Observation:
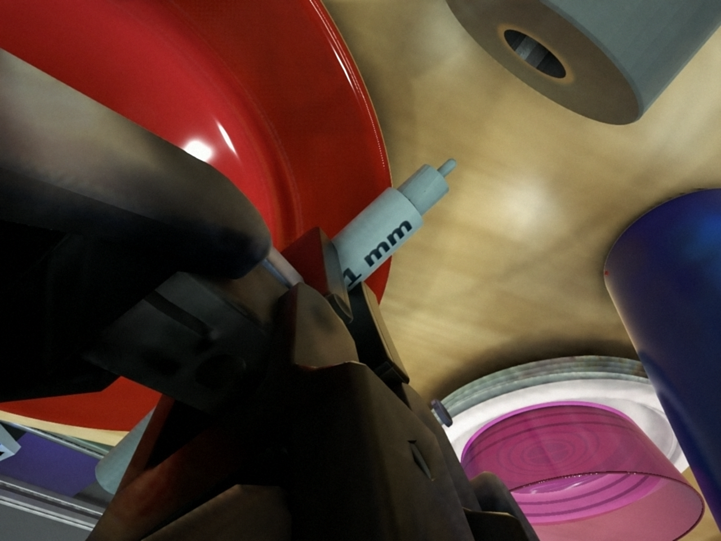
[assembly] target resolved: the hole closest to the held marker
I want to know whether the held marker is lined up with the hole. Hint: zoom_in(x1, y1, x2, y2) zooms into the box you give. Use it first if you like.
zoom_in(210, 0, 630, 420)
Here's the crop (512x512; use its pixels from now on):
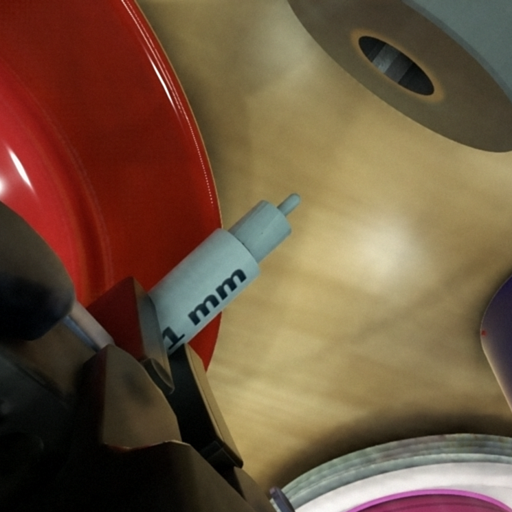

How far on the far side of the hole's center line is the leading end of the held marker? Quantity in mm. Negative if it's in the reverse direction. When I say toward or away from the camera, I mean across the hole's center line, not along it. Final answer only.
5.8

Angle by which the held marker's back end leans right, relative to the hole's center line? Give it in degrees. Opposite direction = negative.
-9

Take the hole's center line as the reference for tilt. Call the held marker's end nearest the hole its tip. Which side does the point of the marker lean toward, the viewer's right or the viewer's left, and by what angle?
The viewer's right, 9°

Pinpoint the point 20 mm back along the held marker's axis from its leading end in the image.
[224, 264]

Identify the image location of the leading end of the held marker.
[298, 195]

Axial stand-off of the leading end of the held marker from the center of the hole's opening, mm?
26.2 mm

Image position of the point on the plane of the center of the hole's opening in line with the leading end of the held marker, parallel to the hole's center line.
[390, 75]

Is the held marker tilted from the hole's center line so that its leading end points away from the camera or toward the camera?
Away

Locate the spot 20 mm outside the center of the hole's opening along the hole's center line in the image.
[320, 165]

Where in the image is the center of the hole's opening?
[395, 66]
